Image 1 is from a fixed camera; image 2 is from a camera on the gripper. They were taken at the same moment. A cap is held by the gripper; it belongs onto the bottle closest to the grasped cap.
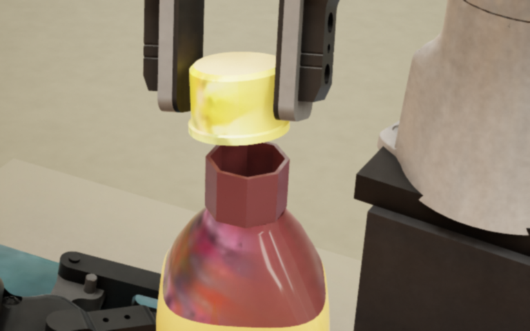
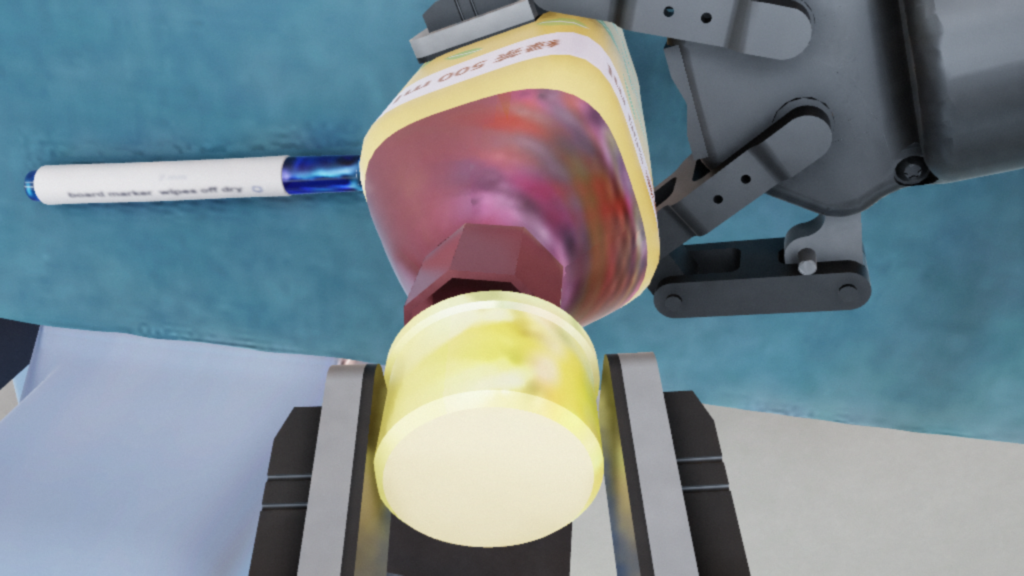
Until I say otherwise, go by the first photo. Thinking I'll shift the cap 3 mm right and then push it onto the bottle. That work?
Not yet. Tilt the cap's back end 4 degrees right and 9 degrees toward the camera, pivoting on its leading end. Then make that move, and slide it straight on.
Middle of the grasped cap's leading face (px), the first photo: x=239, y=129
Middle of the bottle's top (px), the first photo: x=247, y=157
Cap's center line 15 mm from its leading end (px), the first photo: x=237, y=85
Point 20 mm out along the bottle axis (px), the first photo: x=249, y=103
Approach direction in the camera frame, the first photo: [-0.04, 0.86, 0.51]
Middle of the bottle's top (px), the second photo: x=480, y=341
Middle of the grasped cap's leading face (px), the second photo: x=492, y=373
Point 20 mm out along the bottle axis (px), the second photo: x=462, y=411
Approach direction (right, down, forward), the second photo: [0.10, -0.46, 0.88]
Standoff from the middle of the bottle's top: 10 mm
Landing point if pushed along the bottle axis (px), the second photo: x=499, y=341
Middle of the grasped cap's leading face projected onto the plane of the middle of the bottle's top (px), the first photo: x=238, y=155
